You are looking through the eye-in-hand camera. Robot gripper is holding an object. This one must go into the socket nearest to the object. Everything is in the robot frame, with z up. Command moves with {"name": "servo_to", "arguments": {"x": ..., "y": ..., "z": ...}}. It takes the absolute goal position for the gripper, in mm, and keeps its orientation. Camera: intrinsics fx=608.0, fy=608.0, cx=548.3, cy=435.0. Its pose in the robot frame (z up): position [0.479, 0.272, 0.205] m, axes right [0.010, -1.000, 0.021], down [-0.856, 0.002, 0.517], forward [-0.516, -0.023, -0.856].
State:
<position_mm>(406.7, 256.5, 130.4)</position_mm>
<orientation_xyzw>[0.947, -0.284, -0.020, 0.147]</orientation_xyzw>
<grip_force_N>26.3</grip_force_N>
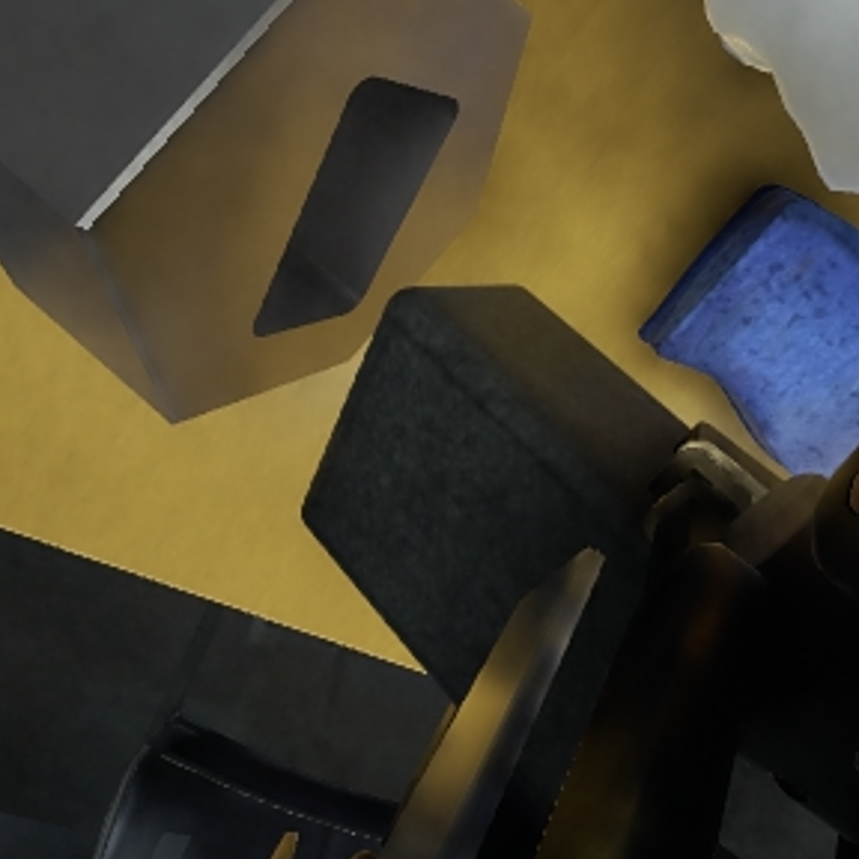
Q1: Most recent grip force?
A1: 26.3 N
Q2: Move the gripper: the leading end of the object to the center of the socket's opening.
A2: {"name": "servo_to", "arguments": {"x": 431.6, "y": 266.4, "z": 107.1}}
